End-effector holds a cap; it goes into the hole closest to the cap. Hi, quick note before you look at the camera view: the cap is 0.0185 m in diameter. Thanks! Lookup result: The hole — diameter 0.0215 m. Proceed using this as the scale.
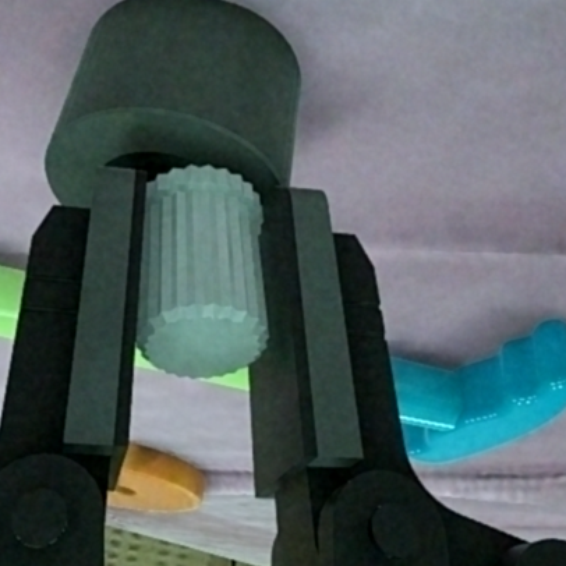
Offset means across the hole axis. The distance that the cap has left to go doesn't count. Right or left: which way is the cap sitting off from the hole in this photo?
right

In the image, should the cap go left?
Yes

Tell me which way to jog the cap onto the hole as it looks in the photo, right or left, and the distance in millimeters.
Left, 5.5 millimeters

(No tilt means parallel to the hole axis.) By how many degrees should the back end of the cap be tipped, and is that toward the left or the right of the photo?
9°, toward the left.

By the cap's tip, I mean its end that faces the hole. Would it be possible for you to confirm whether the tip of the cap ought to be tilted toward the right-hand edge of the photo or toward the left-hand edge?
It ought to be tilted toward the right-hand edge.

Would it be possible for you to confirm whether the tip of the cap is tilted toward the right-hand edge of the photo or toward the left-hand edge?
It is tilted toward the left-hand edge.

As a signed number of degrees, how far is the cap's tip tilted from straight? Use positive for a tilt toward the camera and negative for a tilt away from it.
-10°

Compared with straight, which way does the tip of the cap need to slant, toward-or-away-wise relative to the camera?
Toward the camera

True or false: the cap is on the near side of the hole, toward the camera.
True

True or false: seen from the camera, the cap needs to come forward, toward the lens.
False
